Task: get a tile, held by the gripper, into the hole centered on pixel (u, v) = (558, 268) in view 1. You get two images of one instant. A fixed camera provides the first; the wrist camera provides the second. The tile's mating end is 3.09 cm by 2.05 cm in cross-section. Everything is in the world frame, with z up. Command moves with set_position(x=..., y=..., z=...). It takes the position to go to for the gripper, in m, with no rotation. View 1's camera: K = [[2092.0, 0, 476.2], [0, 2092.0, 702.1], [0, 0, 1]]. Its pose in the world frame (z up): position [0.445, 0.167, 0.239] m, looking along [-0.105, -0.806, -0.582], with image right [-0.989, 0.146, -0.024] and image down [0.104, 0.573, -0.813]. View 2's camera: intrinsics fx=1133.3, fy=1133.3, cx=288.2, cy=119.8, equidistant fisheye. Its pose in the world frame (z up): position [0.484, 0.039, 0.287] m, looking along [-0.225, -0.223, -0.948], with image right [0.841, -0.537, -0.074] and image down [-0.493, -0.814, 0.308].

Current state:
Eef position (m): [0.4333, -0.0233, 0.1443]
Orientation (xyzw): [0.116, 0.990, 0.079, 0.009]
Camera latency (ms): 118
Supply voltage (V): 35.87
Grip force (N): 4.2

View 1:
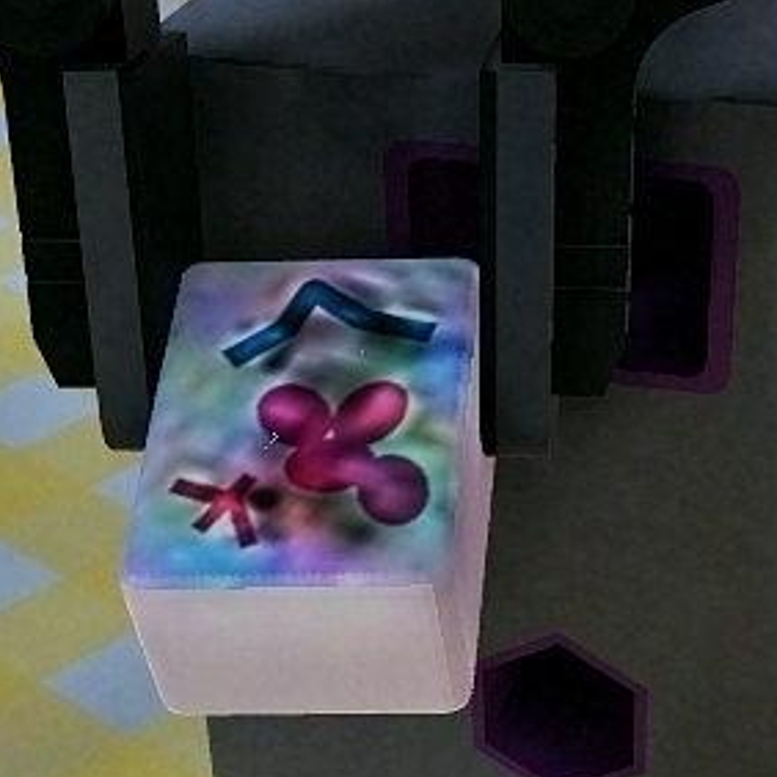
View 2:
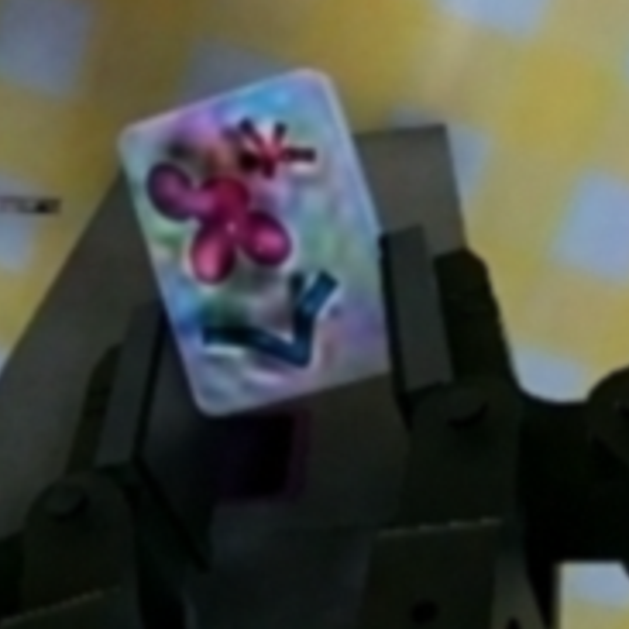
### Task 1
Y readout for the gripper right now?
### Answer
-0.0233 m
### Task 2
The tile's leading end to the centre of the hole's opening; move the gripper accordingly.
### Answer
set_position(x=0.4112, y=-0.0233, z=0.1489)
